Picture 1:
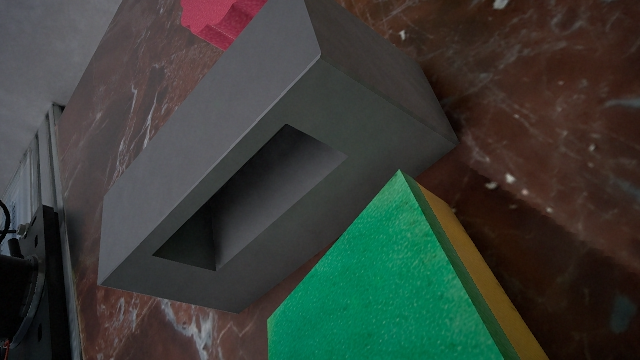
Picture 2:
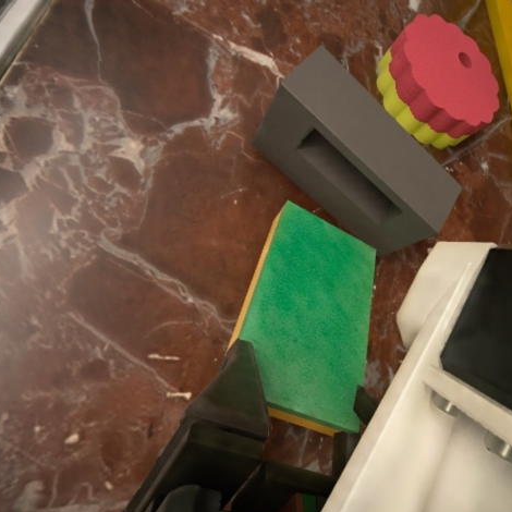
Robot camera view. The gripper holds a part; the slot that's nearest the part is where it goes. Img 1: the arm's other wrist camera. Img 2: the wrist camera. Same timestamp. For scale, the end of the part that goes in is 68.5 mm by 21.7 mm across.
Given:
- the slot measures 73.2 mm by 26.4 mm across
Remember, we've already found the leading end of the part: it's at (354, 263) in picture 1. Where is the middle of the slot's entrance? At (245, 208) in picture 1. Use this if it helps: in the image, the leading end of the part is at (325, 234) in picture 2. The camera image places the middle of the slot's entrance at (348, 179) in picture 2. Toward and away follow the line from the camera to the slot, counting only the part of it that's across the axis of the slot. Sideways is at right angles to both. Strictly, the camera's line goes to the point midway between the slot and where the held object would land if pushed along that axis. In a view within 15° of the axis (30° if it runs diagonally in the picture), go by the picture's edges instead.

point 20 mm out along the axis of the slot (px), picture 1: (252, 259)
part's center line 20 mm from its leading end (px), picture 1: (366, 303)
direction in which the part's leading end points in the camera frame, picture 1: [-0.12, -0.46, 0.88]
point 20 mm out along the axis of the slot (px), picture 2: (331, 201)
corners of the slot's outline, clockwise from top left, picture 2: (311, 124), (403, 211), (378, 225), (294, 148)
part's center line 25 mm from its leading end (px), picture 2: (319, 263)
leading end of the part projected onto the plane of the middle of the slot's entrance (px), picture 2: (341, 212)
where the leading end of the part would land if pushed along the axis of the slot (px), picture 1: (339, 211)

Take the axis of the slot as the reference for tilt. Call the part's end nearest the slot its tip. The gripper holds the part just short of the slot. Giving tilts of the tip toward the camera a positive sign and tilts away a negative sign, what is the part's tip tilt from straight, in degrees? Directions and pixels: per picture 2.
-16°

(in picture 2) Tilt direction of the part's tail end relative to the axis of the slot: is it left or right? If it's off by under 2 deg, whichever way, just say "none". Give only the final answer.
right

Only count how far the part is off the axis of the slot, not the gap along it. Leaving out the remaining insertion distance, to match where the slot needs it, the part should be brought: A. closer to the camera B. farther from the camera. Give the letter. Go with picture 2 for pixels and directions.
A

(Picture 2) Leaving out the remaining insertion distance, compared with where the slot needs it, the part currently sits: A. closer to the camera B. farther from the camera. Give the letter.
B

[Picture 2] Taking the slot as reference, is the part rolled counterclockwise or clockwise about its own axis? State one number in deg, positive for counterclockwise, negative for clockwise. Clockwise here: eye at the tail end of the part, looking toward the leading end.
+1

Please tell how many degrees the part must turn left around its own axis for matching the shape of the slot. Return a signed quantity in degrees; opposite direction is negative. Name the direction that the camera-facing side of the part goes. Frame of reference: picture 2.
-1

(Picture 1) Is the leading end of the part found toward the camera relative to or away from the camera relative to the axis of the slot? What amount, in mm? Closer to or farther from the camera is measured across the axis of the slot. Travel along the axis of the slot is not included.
13.2 mm away
